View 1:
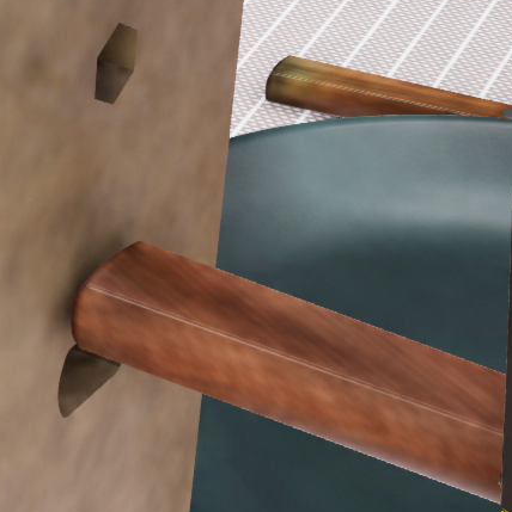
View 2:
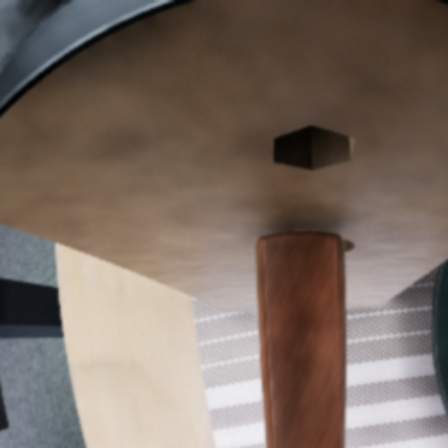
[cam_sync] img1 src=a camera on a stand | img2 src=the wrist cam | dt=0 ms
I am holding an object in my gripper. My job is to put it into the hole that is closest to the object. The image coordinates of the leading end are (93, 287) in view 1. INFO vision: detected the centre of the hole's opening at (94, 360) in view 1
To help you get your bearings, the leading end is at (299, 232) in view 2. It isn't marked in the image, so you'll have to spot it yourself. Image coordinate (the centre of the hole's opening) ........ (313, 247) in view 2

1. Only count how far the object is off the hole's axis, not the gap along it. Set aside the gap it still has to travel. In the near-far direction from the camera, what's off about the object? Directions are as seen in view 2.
It's too near the camera.
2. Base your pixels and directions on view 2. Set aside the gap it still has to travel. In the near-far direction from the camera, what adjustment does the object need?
Move it farther from the camera.
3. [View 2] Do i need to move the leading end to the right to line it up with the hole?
yes
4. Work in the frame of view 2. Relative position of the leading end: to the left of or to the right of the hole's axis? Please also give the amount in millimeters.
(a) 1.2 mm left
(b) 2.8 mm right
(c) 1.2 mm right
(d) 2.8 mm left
d
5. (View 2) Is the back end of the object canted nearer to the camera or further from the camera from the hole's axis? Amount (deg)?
0°
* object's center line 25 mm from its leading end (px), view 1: (276, 354)
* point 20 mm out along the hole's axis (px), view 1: (234, 413)
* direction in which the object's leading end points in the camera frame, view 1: [-0.82, -0.33, 0.46]
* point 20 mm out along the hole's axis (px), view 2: (316, 335)
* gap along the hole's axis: 0.6 mm
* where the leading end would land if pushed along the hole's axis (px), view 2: (299, 229)
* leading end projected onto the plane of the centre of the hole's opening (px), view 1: (89, 286)
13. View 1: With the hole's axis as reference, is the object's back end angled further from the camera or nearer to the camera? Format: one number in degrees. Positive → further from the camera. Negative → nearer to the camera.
0
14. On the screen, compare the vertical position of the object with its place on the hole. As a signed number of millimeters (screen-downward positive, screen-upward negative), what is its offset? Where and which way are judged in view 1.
-8.5 mm
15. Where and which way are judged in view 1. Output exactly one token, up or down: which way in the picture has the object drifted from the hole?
up
